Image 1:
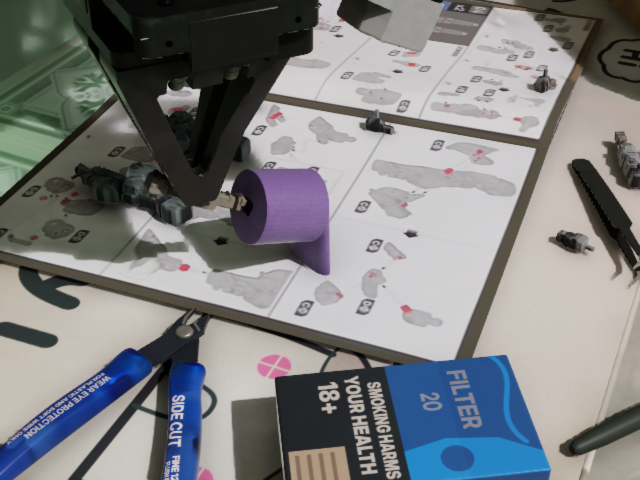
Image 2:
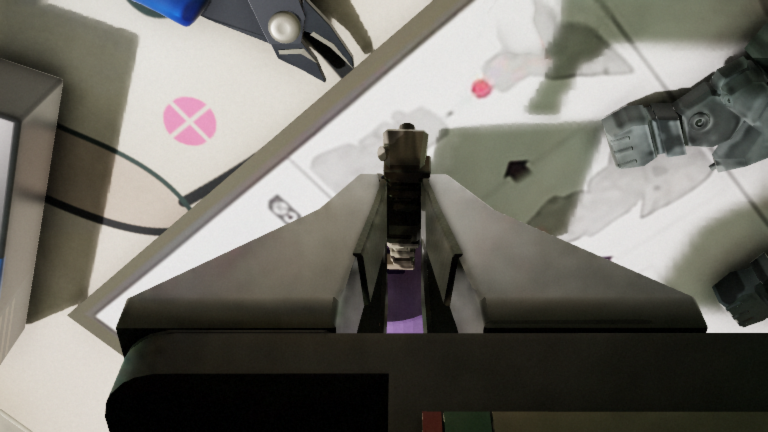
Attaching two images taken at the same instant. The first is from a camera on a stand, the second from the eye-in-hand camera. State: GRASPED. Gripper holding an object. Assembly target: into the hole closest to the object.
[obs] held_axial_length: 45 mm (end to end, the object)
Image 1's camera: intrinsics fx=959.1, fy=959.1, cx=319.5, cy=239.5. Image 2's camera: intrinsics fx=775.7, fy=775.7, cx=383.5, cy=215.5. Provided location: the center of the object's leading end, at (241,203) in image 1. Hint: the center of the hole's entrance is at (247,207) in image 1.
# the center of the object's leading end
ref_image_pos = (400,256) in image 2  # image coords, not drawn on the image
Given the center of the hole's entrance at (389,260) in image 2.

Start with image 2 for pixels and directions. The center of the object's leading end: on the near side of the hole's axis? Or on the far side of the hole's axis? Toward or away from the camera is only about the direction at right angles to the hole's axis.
near side

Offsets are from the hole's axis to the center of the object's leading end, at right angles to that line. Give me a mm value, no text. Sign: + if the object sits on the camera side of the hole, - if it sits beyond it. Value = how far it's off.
1

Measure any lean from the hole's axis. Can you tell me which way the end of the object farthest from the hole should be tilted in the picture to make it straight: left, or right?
Left

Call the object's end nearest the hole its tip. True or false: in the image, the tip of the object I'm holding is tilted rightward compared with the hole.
False

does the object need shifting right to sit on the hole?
no

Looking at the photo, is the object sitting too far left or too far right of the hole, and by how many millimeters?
Too far right, 2 mm

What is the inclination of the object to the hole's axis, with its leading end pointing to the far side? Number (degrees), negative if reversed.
+13

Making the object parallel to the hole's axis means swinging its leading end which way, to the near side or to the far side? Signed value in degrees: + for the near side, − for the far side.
+13

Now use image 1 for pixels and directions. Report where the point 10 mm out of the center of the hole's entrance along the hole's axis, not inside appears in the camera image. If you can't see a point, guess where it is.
(227,207)

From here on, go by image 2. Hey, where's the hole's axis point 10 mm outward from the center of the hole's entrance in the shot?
(386,232)

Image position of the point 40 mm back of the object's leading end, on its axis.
(402,160)

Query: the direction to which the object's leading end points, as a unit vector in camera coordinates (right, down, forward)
[0.01, 0.46, 0.89]

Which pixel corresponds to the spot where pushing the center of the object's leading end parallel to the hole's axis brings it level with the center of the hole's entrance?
(401,262)

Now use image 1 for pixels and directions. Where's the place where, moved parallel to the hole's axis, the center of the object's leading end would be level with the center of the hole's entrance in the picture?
(245,203)

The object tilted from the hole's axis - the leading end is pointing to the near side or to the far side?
far side

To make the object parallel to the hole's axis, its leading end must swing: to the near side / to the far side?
near side

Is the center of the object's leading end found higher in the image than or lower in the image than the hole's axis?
higher

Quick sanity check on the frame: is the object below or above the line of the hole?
Above
